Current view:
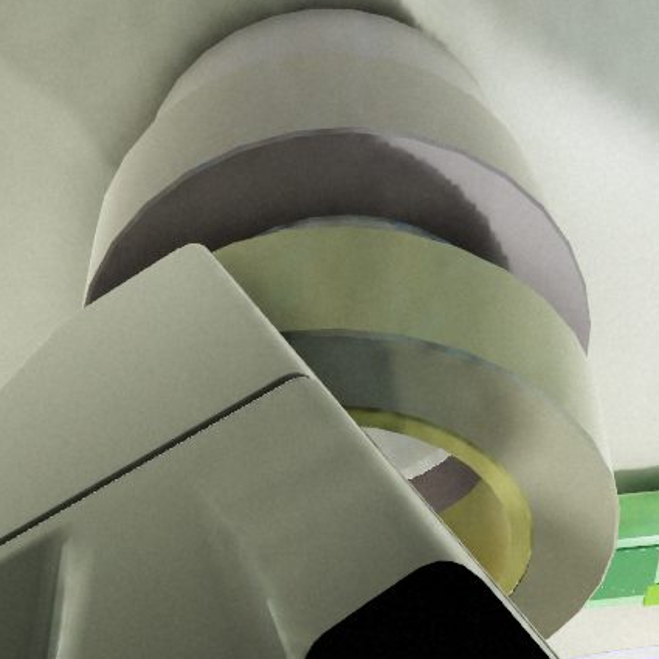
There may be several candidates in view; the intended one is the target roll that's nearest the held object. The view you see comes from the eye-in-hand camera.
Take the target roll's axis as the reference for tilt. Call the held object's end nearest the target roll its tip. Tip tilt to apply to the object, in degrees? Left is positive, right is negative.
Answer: +8°
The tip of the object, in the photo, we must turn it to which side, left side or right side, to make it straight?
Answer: left
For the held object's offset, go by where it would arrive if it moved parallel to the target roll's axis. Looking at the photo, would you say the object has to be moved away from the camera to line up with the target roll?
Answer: No
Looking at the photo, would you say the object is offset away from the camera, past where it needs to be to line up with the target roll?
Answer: Yes
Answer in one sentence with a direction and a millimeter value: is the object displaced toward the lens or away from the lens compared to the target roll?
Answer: It is displaced 0.8 mm away from the lens.
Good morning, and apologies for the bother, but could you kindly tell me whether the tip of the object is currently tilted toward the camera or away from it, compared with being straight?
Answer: Toward
